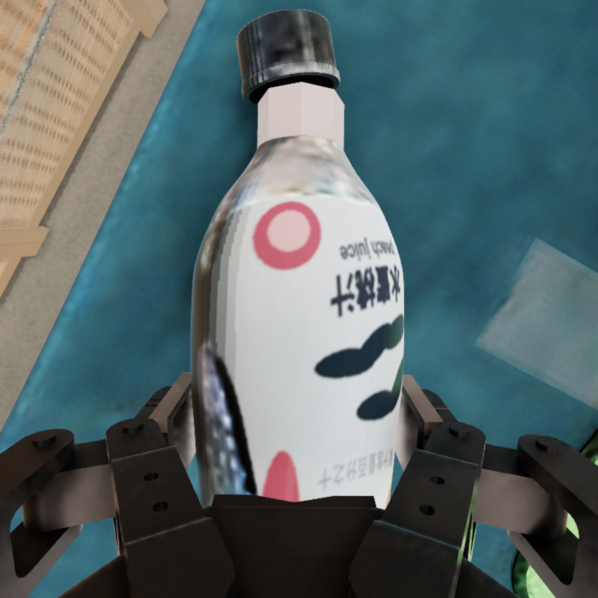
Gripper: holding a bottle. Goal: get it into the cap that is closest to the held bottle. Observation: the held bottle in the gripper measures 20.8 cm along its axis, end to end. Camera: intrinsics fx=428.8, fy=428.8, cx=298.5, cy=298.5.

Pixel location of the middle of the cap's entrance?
x=291, y=92
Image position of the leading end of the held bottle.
x=301, y=103
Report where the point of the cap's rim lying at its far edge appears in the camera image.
x=293, y=104
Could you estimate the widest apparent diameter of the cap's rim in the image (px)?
87 px
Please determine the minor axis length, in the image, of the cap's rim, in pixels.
28 px
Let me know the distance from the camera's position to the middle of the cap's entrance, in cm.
16.2 cm
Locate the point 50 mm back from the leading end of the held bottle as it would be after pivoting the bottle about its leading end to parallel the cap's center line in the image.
x=323, y=255
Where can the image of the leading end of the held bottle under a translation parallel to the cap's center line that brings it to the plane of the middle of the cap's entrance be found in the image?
x=298, y=83
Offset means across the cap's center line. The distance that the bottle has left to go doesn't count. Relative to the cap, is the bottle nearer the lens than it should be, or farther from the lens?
Nearer
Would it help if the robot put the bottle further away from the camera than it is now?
Yes
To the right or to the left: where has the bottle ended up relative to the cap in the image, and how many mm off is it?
To the right, 2.6 mm
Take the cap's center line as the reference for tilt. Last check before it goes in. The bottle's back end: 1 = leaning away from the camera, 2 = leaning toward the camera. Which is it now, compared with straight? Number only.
2
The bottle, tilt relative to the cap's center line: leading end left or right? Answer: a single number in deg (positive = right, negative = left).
9
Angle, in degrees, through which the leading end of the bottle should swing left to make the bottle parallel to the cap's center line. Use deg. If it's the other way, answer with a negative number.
9
